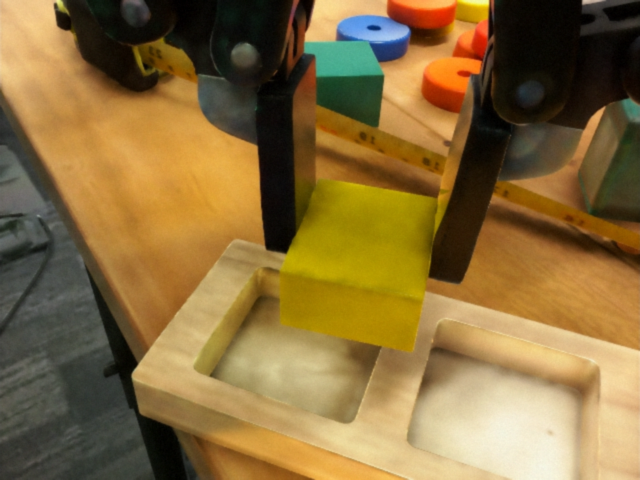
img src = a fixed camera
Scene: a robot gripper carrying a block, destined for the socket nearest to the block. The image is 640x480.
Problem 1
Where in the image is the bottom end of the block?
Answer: (359, 285)

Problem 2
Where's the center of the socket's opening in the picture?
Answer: (300, 335)

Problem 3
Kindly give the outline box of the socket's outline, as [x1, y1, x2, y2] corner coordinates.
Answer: [189, 264, 397, 427]

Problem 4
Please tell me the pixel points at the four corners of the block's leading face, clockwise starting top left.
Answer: (316, 229), (429, 249), (412, 354), (279, 326)

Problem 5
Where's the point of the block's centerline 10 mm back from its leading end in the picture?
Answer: (363, 252)

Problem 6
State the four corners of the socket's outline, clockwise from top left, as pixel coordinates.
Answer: (259, 264), (397, 304), (352, 427), (189, 371)

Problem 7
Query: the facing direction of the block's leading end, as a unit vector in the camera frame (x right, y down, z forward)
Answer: [-0.03, 0.75, 0.66]

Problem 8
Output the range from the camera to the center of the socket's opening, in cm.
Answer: 14.8 cm

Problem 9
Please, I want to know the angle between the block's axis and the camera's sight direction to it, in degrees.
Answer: 44.4

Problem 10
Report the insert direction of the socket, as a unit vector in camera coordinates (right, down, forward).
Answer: [-0.04, 0.75, 0.66]

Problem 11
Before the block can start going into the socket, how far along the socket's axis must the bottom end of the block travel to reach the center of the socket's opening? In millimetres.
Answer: 18.3 mm

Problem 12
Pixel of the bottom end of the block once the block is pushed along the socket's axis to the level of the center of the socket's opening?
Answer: (353, 337)

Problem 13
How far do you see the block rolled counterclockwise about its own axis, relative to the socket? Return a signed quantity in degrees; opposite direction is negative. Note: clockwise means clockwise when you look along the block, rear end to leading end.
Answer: 6.6

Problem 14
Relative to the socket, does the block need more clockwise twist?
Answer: Yes.

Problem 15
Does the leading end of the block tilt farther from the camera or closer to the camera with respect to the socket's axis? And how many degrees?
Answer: 0.4° farther

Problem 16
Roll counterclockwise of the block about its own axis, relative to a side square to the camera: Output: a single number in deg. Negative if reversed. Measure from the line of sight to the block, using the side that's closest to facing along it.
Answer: -6.4

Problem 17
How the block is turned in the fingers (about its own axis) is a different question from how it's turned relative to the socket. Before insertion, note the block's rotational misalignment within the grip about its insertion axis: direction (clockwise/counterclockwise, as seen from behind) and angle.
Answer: Clockwise, 2.1°

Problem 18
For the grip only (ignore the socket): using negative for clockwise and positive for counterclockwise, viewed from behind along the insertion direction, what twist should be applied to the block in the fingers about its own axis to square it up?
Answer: 2.1°

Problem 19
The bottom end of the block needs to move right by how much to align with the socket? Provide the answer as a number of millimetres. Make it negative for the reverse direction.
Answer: -13.0
